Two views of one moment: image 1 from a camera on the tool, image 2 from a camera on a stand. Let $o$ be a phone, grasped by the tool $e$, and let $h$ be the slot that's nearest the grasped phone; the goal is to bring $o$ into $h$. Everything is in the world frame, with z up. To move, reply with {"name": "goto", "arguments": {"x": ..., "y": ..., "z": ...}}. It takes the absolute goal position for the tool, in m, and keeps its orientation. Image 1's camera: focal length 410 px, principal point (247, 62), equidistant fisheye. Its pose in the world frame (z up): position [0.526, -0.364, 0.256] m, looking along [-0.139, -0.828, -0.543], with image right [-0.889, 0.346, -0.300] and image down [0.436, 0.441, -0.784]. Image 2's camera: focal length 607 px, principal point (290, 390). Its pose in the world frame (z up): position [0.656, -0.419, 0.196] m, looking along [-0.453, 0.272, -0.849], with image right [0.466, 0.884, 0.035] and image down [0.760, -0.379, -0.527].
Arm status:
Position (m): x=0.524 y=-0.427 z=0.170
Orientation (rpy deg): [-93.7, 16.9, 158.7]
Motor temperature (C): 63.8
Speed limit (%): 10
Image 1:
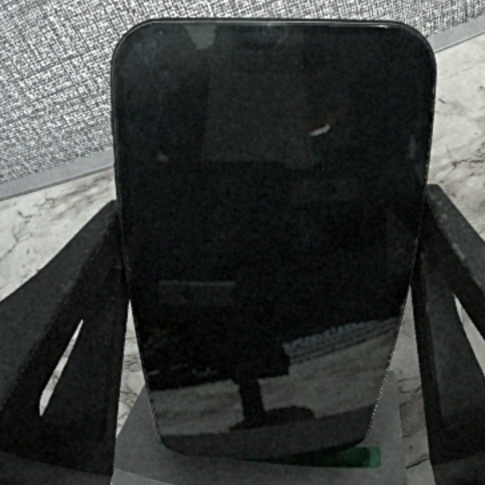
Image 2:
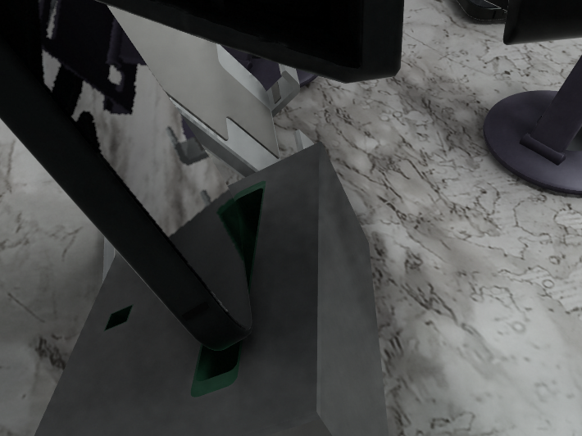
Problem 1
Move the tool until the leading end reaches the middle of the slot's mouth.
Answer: {"name": "goto", "arguments": {"x": 0.523, "y": -0.426, "z": 0.169}}
